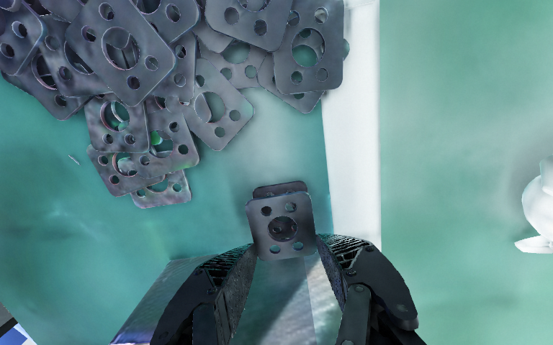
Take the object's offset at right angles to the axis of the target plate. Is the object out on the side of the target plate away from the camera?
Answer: No

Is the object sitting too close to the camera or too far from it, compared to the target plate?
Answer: Too close

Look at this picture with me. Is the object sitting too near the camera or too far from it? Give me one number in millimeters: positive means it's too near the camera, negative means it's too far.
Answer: +3.1 mm
